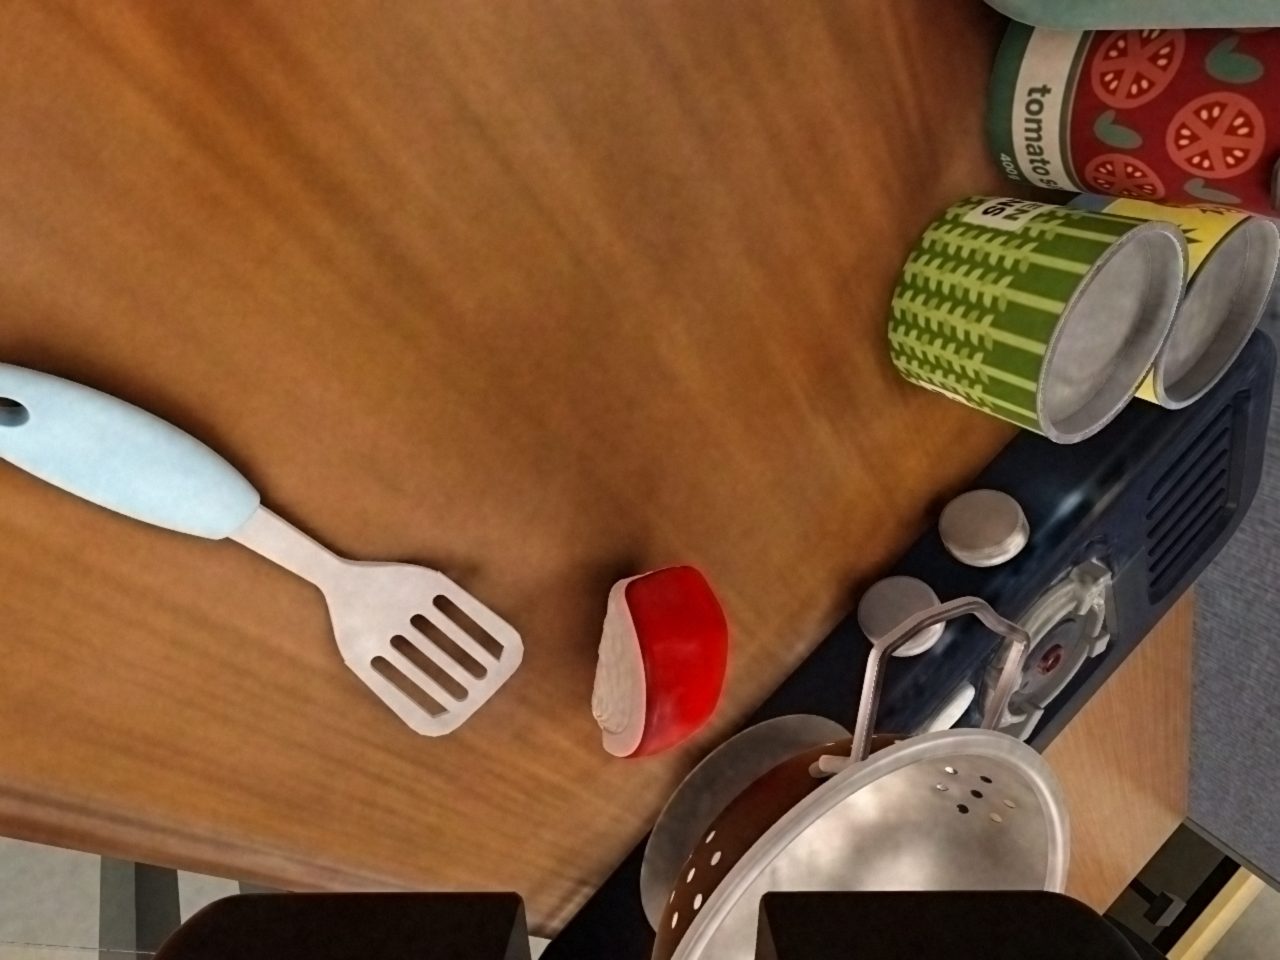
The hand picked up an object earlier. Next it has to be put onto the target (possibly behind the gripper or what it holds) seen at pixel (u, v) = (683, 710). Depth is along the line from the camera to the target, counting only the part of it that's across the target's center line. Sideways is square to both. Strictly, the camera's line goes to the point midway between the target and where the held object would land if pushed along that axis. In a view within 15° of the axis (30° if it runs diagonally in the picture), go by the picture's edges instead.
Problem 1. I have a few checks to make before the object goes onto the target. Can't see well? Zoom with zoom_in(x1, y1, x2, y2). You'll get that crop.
zoom_in(550, 570, 940, 960)
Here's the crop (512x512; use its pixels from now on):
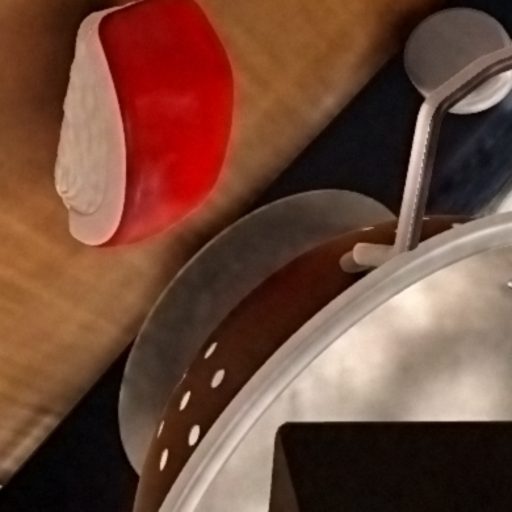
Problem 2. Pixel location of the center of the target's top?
(175, 184)
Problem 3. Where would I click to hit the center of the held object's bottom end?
(276, 347)
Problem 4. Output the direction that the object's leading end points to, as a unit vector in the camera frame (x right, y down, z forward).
[-0.43, -0.26, 0.86]
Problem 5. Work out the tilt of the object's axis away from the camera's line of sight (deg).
53
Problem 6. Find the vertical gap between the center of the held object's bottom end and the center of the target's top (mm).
39
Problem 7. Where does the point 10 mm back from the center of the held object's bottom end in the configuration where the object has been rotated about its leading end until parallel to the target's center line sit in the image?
(315, 395)
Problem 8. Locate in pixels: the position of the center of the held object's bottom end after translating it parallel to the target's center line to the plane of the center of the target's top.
(151, 194)
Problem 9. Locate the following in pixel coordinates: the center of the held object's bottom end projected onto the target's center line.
(302, 332)
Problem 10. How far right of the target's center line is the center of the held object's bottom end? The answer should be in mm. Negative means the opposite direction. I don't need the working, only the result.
-5
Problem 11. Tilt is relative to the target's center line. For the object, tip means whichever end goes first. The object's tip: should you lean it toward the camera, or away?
toward
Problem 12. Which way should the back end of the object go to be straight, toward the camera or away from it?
Away from the camera, by 13°.
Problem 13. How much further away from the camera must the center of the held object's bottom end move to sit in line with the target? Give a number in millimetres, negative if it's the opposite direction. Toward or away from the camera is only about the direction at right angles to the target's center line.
+3
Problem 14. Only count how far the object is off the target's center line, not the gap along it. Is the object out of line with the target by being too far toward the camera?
Yes
